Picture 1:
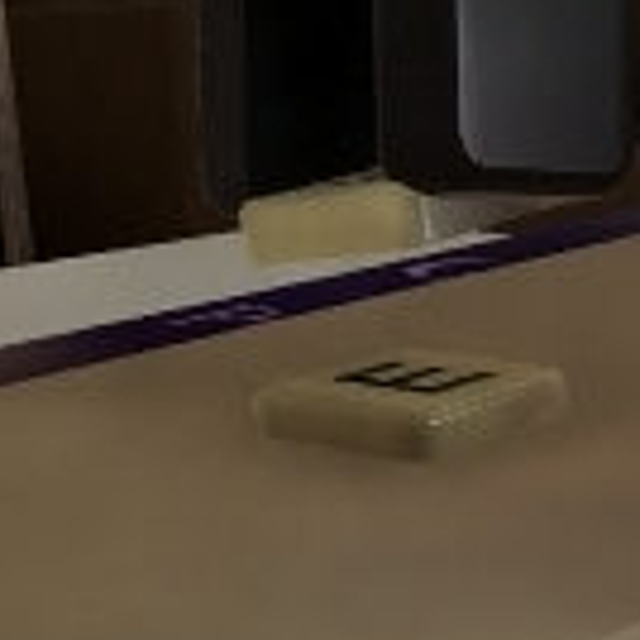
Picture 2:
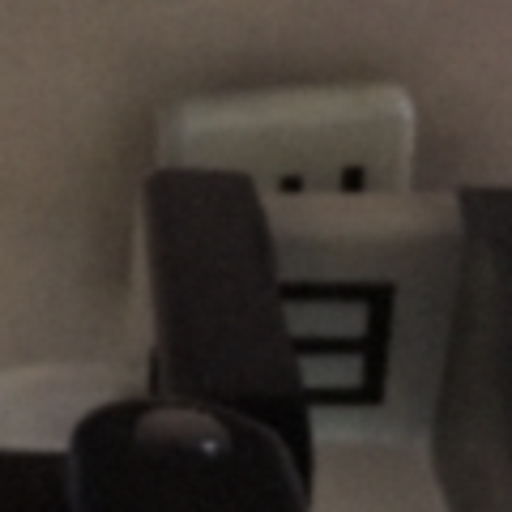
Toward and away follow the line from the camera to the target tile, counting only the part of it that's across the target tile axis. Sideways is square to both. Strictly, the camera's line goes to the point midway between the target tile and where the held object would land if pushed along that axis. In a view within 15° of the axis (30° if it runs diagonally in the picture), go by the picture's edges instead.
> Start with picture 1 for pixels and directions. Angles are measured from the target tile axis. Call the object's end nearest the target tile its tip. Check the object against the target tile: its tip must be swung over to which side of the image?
Left

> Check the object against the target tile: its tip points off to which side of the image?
Right

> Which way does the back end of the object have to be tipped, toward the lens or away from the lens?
Toward the lens

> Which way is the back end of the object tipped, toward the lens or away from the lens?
Away from the lens

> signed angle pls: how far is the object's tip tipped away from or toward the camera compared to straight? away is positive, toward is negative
-2°
